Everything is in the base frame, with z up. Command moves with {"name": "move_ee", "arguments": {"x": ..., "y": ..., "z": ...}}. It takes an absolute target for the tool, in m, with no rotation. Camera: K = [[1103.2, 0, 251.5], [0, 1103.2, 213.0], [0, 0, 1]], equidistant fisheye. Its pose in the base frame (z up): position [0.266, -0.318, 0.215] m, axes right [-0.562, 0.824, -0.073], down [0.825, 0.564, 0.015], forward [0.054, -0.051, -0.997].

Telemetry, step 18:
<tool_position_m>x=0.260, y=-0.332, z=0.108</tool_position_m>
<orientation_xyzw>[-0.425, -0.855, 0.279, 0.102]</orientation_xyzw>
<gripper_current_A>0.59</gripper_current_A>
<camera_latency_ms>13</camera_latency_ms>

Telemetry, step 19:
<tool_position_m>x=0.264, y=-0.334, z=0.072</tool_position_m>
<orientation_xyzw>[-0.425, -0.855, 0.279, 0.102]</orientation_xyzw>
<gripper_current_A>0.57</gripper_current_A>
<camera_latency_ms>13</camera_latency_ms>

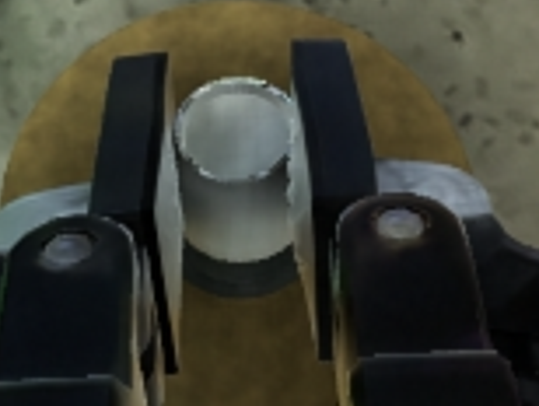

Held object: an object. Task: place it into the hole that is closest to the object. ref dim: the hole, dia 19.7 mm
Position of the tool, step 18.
x=0.260, y=-0.332, z=0.108
